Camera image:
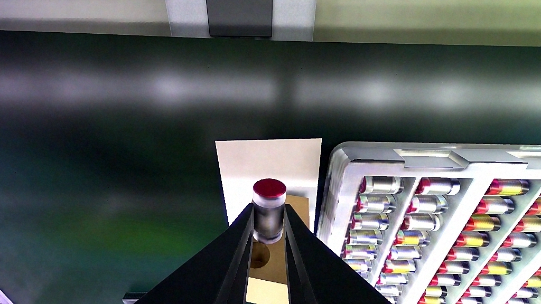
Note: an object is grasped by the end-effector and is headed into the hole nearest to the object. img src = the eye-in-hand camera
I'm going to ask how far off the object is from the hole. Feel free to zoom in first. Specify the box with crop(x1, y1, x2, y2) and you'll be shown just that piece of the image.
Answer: crop(220, 160, 350, 290)
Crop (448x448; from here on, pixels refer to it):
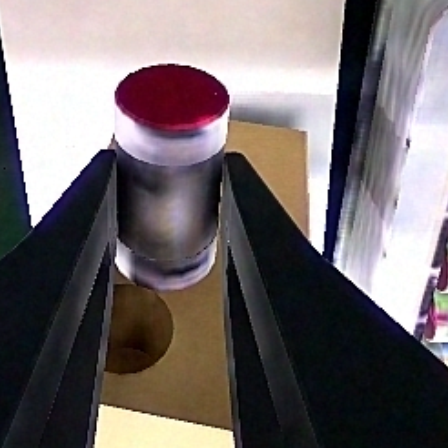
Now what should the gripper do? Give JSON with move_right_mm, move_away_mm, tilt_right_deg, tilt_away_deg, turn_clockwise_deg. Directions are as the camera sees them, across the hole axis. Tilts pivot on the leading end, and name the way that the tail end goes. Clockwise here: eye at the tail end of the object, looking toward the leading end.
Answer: {"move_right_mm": -6.6, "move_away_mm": 0.1, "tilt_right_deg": 1, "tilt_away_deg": -3, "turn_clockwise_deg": 0}
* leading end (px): [164, 250]
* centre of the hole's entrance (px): [124, 325]
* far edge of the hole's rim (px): [128, 283]
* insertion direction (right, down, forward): [-0.06, 0.90, 0.43]
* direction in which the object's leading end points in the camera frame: [-0.05, 0.92, 0.39]
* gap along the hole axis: 21 mm
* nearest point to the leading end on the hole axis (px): [127, 247]
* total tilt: 3 degrees
